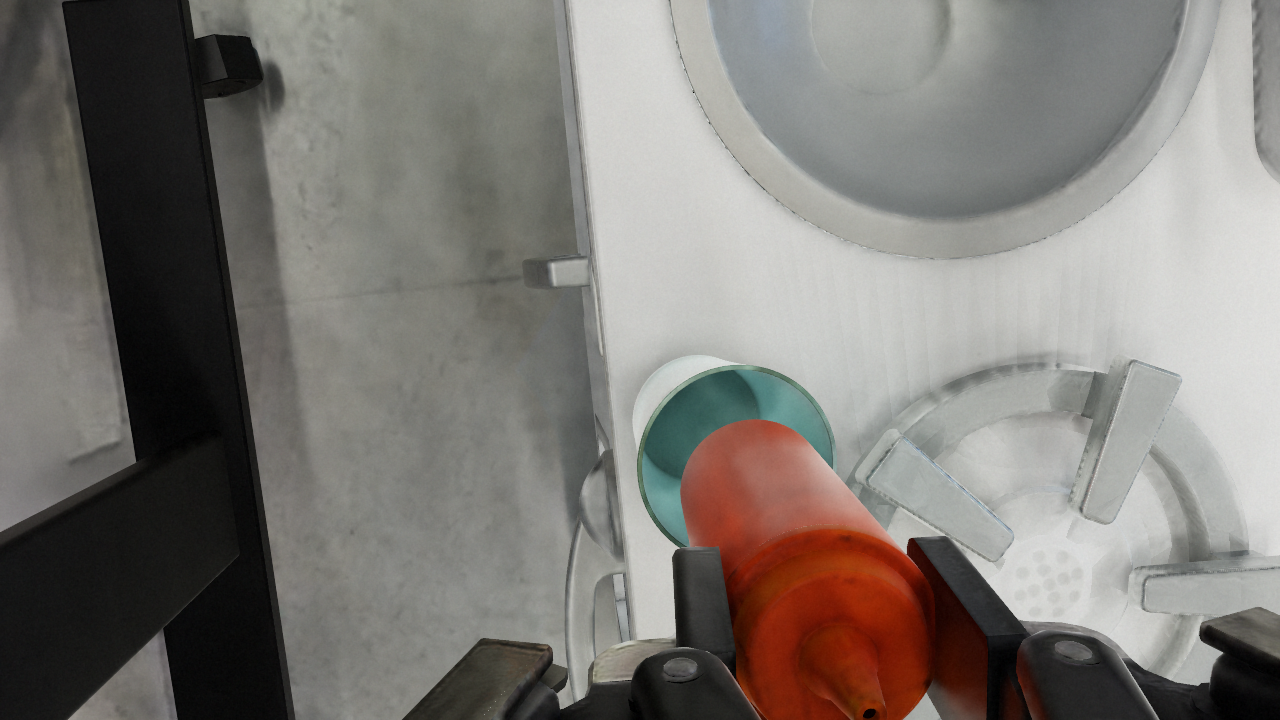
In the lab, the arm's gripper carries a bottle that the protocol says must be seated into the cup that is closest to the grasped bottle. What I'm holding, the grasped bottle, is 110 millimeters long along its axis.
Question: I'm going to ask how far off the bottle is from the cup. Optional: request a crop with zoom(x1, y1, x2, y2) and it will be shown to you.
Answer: zoom(580, 270, 1030, 720)
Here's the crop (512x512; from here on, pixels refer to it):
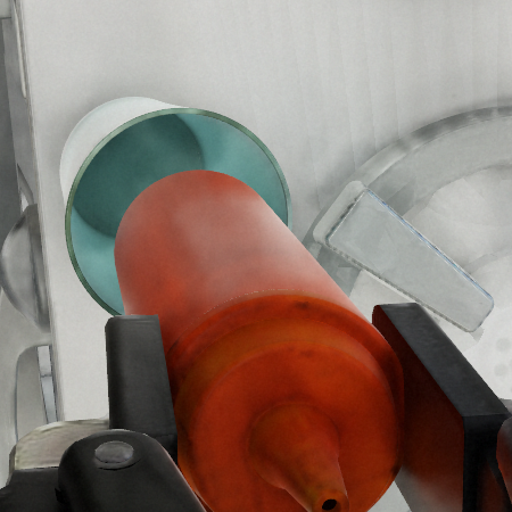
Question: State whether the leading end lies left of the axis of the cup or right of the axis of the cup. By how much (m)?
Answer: 0.0033 m right
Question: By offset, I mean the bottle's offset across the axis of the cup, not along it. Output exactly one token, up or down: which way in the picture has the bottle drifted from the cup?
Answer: down
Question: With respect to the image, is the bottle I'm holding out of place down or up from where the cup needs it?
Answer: down
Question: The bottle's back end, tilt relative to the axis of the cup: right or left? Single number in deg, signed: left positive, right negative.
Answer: 3.5
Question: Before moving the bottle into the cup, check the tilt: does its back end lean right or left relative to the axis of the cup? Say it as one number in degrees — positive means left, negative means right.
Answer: 3.5
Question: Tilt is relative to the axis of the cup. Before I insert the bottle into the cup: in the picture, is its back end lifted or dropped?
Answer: Dropped
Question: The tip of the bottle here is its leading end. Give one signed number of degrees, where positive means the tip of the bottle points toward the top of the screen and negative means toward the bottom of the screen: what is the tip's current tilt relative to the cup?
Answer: 2.2
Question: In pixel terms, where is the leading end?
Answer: x=196, y=250
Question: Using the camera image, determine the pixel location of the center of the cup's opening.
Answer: x=180, y=222
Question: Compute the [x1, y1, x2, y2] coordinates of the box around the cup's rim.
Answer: [70, 113, 287, 328]
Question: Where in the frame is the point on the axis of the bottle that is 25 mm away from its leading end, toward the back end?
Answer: x=215, y=287
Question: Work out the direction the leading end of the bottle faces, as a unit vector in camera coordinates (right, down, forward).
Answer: [-0.03, -0.15, 0.99]
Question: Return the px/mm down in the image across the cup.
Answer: 4.8
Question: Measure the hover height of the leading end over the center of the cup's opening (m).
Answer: 0.0012
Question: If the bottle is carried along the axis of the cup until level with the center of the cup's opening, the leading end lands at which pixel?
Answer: x=195, y=249
